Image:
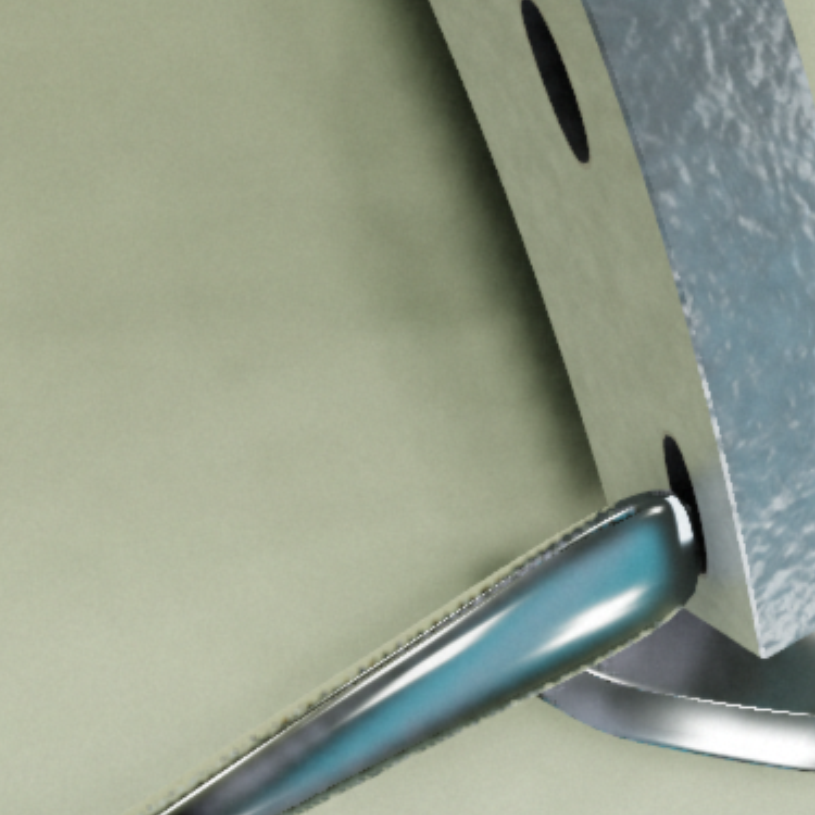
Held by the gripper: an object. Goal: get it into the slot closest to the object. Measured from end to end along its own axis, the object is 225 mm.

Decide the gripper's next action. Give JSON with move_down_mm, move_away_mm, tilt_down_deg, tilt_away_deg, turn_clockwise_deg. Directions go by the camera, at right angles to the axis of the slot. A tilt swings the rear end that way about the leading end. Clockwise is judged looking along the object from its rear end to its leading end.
{"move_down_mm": -3.7, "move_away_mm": -1.7, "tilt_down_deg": -2, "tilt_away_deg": 5, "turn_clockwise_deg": 0}
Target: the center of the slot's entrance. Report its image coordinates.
(686, 506)
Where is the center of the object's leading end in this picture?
(693, 535)
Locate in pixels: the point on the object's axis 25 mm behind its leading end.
(536, 624)
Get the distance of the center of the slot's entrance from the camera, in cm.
13.9 cm
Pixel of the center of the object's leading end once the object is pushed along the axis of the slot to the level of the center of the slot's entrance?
(694, 535)
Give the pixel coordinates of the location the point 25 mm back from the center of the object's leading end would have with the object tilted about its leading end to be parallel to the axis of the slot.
(527, 621)
